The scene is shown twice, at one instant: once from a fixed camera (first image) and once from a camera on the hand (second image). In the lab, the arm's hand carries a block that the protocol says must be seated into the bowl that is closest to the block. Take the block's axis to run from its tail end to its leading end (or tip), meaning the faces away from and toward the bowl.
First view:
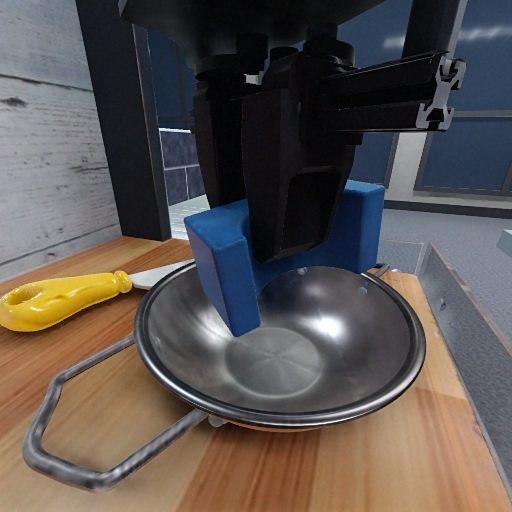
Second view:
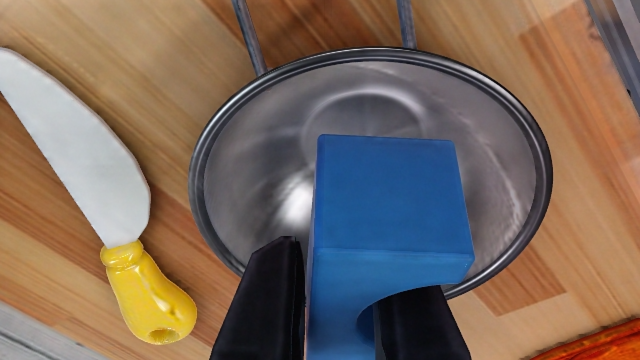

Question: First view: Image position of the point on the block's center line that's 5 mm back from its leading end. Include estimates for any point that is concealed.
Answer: (288, 267)
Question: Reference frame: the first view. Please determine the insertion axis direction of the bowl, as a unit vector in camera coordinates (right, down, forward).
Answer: [-0.01, 0.92, 0.40]
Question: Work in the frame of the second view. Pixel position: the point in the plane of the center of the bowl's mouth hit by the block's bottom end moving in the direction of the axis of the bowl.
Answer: (369, 195)
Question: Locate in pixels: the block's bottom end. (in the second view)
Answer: (370, 211)
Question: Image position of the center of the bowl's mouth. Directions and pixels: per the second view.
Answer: (367, 210)
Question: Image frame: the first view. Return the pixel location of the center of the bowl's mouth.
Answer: (276, 296)
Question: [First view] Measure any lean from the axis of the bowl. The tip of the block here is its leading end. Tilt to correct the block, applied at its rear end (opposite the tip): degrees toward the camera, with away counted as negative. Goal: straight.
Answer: -7°
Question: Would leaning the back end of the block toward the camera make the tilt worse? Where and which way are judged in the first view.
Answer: Yes
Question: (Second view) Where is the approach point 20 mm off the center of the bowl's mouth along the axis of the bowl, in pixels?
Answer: (370, 268)
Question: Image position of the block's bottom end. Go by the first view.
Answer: (289, 279)
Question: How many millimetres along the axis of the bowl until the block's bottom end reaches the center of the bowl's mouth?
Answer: 6.1 mm
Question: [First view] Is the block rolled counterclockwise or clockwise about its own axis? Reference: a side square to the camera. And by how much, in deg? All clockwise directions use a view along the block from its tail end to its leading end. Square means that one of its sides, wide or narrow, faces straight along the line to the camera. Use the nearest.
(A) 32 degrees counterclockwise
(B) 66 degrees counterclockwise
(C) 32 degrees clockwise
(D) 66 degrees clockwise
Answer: A
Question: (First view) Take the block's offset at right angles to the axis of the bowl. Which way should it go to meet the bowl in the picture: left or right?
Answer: Left
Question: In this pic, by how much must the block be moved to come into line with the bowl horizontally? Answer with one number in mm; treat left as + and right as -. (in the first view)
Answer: +4.5 mm
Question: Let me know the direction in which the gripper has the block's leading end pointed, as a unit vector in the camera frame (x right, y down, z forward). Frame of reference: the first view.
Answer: [0.14, 0.86, 0.49]
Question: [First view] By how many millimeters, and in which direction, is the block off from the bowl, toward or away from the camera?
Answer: 3.4 mm away from the camera
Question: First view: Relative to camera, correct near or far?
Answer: Near
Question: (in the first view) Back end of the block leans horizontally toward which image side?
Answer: Left
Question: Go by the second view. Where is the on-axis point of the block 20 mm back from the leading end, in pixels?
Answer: (373, 282)
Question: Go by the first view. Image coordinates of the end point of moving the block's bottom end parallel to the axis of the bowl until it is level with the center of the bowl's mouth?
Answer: (288, 293)
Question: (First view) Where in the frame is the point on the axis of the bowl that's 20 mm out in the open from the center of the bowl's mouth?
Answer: (279, 247)
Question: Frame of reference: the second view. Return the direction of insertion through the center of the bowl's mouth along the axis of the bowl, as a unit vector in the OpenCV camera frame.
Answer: [0.03, -0.67, 0.74]
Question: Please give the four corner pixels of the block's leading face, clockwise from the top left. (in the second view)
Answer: (317, 130), (458, 138), (407, 269), (306, 264)
